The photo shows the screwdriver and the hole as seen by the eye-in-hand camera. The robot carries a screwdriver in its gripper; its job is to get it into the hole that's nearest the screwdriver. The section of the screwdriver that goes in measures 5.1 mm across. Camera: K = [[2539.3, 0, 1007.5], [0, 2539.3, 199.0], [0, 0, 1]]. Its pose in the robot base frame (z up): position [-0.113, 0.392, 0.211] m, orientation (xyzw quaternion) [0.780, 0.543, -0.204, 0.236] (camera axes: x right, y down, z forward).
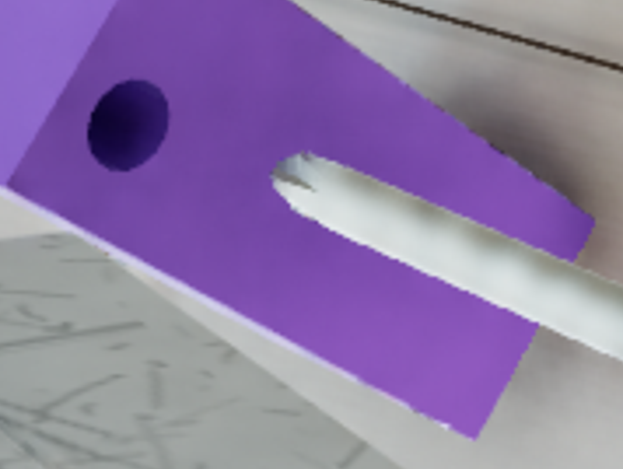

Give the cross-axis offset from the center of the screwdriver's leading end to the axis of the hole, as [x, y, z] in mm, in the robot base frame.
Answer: [0.5, -0.3, 2.6]
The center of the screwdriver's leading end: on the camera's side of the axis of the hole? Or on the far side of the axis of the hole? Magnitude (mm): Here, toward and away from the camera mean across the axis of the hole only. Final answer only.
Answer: 2.0 mm to the far side
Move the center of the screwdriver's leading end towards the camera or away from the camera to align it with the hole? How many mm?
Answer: 2.0 mm towards
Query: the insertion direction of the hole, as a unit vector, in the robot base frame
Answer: [-0.58, -0.82, 0.00]
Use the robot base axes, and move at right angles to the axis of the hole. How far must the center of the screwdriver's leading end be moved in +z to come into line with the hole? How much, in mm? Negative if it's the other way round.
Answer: 2.6
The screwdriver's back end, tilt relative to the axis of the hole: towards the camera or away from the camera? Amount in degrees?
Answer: 1 deg away
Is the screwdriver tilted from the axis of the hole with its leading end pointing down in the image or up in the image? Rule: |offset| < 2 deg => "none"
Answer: none
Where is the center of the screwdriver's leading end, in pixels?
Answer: (277, 170)
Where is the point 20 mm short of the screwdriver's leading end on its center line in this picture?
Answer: (444, 244)
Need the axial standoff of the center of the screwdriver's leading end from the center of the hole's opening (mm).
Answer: 16.2
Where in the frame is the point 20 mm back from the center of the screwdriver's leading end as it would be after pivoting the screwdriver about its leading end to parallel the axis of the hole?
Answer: (442, 245)
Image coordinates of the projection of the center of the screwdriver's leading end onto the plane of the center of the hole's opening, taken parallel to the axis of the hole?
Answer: (154, 115)
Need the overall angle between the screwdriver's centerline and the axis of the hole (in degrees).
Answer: 1
